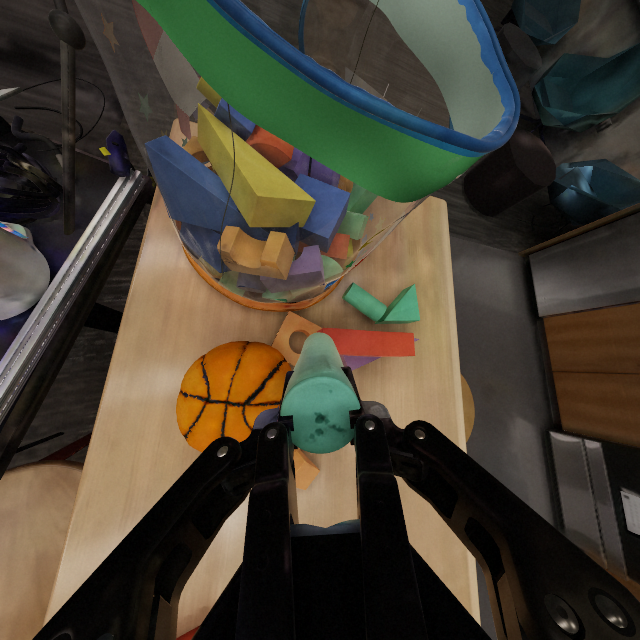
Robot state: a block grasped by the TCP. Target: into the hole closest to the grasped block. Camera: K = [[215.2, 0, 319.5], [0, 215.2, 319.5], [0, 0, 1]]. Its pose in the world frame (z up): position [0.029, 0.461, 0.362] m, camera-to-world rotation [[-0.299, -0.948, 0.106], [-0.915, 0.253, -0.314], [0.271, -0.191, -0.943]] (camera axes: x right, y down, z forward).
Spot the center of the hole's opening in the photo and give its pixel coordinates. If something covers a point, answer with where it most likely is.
[300, 341]
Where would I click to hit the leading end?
[319, 347]
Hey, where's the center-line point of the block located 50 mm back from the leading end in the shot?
[319, 358]
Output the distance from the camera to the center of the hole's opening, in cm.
34.8 cm
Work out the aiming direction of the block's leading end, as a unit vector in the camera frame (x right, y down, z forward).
[0.00, -0.07, 1.00]
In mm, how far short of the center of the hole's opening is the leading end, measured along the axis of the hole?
Can't tell exactly from nearly end-on: about 74 to 110 mm. A side view would help.
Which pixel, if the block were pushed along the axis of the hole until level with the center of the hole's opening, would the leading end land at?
[303, 352]
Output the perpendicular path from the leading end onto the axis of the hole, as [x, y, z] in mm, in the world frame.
[17.0, -0.8, 0.0]
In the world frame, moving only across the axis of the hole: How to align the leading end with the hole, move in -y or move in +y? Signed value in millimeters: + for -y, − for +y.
0.8
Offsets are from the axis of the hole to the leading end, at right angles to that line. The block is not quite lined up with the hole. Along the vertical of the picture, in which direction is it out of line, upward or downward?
Downward
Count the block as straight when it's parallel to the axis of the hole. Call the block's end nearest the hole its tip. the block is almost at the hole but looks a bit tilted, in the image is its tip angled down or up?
its tip is angled up.
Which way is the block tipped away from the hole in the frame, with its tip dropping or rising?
rising
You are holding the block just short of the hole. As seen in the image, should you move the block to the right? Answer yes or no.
No
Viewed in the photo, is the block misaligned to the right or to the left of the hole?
Right
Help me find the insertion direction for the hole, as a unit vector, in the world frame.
[0.00, 0.00, -1.00]
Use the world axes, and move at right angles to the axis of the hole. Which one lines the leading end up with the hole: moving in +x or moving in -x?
+x
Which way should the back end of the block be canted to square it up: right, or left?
It should be canted right.
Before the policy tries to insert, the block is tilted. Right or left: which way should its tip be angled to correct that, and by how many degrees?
Left, 15 degrees
